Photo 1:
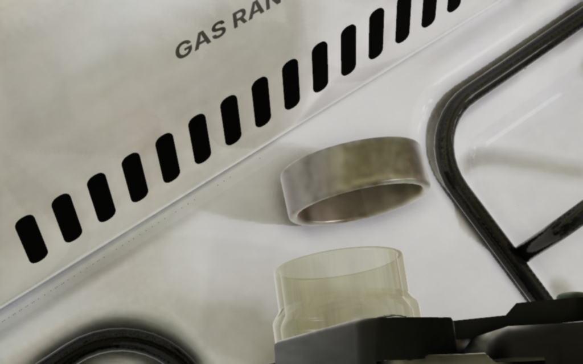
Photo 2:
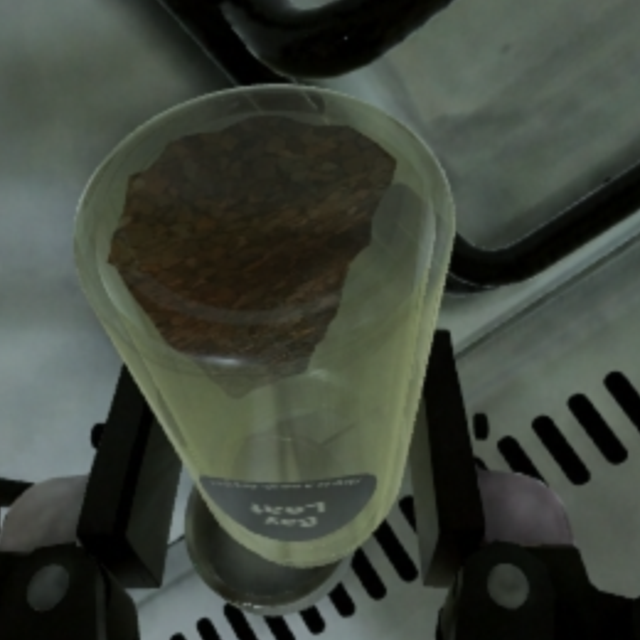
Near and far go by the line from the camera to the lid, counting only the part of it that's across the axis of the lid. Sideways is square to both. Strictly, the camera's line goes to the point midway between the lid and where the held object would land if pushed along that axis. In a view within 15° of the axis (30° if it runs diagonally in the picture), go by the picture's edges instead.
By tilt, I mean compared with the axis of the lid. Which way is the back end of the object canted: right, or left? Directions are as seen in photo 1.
It's canted left.
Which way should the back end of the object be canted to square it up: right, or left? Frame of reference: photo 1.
It should be canted right.
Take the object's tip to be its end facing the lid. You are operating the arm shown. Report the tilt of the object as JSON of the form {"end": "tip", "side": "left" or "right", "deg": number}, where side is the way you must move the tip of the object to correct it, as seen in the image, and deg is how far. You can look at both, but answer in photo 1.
{"end": "tip", "side": "left", "deg": 4.0}
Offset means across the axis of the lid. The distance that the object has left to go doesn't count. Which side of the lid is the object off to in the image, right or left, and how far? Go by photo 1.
Left, 10.2 mm
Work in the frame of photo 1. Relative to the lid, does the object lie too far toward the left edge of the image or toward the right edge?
It lies too far toward the left edge.
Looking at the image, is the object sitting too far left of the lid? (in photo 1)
Yes
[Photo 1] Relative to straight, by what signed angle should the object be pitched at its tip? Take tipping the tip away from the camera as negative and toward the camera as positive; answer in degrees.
+2.5°
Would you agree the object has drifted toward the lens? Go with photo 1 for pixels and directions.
Yes
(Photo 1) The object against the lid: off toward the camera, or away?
toward the camera
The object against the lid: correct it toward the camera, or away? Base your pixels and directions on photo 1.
away
